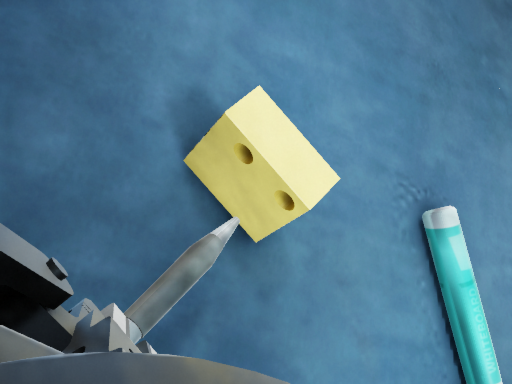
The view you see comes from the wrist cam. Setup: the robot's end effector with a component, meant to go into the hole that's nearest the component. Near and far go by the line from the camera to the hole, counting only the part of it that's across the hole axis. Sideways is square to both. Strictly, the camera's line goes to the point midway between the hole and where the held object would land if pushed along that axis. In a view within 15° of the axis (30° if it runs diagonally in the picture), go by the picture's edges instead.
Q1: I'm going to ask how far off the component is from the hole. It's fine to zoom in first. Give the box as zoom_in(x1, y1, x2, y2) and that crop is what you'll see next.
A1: zoom_in(190, 130, 350, 290)
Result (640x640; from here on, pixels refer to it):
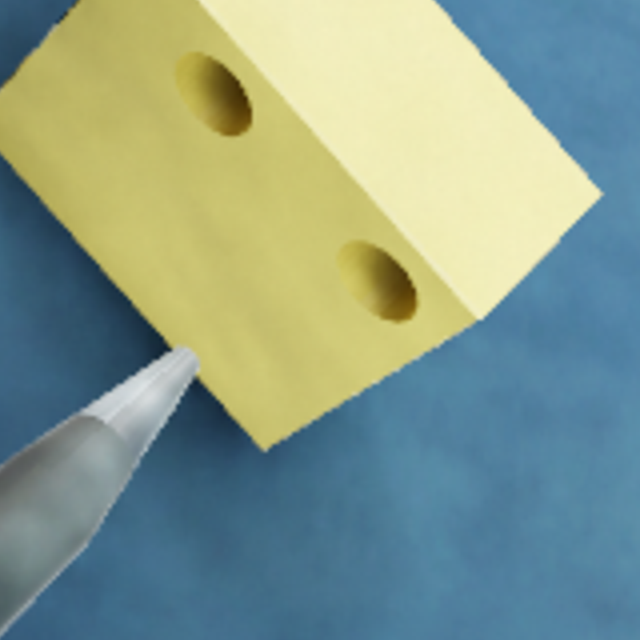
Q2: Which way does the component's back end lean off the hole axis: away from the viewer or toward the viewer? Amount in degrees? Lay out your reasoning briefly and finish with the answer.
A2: Leading end at x=186, y=359
20 mm back along its center line: x=50, y=498
If it were straight, that would be at x=36, y=500
The difference has a component of 10.5 px toward the viewer
At about 5.1 px/mm, that's 10.5 / 5.1 = 2.1 mm
Its back end leans asin(2.1 / 20) = 6° that way, so its leading end points away from the viewer
Answer: Toward, 6°
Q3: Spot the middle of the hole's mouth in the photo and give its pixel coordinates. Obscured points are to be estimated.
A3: x=377, y=281
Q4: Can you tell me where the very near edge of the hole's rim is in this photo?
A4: x=398, y=262
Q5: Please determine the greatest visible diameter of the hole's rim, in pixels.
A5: 101 px
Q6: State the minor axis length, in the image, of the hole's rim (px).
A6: 57 px
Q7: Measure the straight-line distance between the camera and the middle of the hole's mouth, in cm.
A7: 22.5 cm
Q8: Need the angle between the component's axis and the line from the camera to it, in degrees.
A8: 54°
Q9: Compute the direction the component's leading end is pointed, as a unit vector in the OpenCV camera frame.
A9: [0.55, -0.55, 0.63]
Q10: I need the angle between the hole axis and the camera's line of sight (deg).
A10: 56°
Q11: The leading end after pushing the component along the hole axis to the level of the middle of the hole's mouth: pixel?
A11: x=336, y=218
